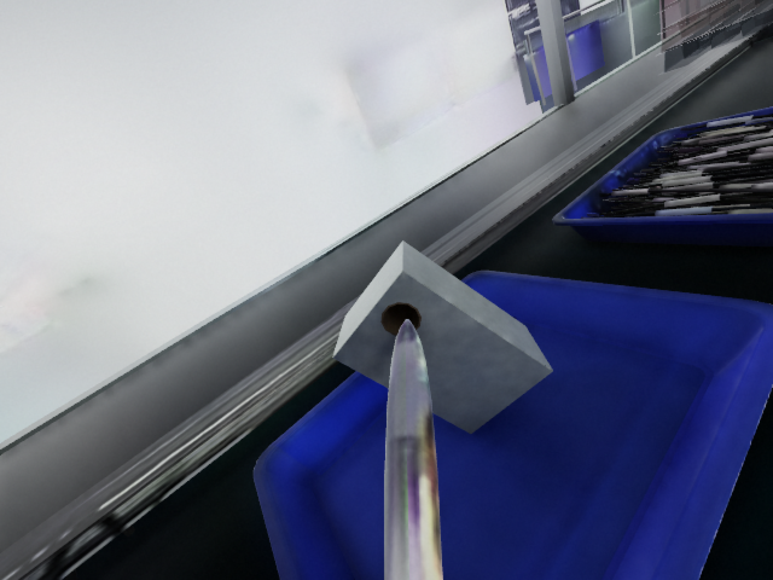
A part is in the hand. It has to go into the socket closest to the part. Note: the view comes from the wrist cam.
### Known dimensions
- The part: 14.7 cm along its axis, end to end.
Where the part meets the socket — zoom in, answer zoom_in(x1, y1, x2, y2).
zoom_in(340, 270, 480, 410)
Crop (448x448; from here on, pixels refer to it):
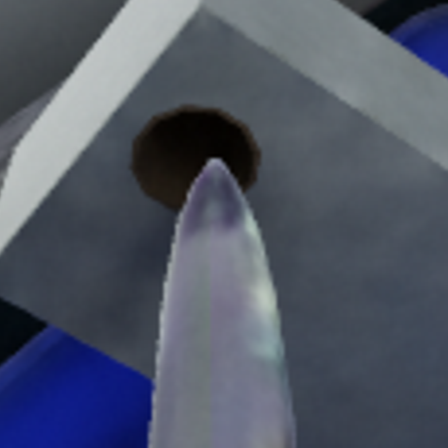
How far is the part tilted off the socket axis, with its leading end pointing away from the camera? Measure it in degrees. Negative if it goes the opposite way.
-3
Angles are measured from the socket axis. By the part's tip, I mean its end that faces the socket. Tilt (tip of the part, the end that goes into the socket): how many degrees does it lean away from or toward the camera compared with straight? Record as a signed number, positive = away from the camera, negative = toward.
-3°
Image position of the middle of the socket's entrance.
(195, 160)
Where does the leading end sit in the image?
(215, 163)
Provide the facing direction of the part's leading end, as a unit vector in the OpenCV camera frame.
[0.04, -0.51, 0.86]
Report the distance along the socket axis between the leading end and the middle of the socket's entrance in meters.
0.0033 m
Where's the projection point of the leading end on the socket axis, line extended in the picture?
(195, 173)
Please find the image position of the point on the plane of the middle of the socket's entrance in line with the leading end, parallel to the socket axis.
(214, 150)
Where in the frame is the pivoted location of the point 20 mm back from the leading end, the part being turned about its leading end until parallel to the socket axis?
(217, 254)
